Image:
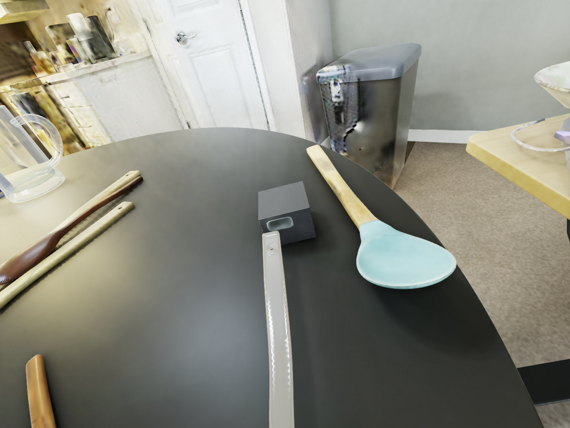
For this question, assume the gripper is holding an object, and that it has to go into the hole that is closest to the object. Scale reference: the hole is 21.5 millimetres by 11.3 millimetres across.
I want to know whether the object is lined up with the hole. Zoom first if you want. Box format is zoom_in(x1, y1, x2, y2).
zoom_in(220, 200, 320, 300)
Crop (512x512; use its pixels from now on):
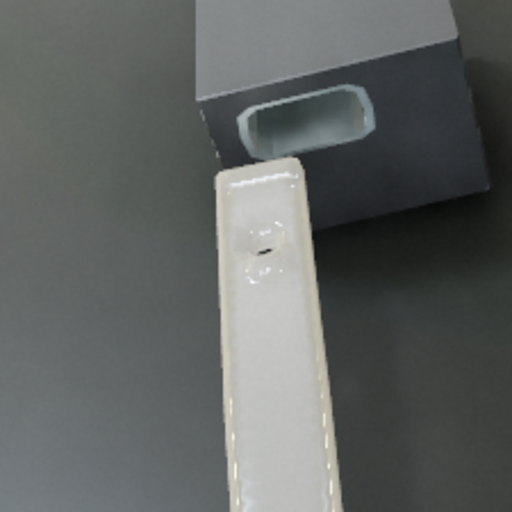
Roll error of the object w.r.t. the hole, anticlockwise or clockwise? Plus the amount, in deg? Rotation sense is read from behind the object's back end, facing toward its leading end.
3° clockwise
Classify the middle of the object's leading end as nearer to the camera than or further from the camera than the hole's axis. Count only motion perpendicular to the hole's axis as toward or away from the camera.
further
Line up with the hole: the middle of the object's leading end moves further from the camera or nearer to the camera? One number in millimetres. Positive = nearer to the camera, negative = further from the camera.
+4.0
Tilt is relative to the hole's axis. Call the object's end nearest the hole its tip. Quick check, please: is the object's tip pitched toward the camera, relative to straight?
Yes
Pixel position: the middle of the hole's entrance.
(306, 123)
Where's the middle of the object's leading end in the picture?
(259, 170)
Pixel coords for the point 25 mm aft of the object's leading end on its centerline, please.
(265, 274)
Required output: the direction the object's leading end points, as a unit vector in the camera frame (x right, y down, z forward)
[-0.09, -0.61, 0.78]
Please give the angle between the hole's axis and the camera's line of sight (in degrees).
39
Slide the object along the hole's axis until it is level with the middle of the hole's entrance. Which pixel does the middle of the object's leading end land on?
(257, 144)
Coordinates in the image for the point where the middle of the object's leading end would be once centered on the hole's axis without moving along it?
(309, 149)
